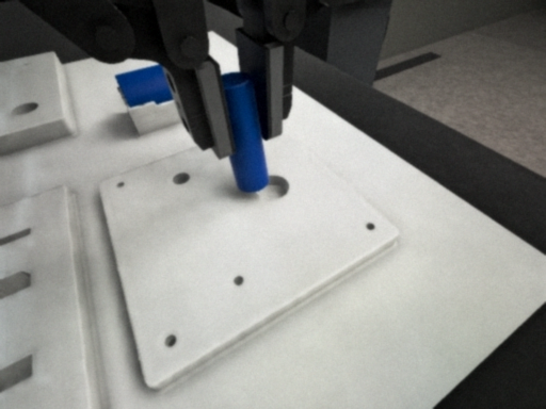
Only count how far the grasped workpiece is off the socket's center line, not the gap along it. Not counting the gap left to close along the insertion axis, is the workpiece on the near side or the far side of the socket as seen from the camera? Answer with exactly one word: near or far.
near
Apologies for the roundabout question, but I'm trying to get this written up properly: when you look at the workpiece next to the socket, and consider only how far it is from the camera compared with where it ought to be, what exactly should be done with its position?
Move it farther from the camera
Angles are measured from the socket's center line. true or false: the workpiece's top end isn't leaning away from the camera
false
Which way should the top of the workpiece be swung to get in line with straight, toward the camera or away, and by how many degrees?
Toward the camera, 5°
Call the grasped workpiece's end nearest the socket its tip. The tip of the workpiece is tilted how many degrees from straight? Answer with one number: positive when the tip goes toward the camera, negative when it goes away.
+5°
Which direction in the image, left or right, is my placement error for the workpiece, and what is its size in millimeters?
Left, 9 mm
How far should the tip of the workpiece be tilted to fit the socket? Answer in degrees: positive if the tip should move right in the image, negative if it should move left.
-4°
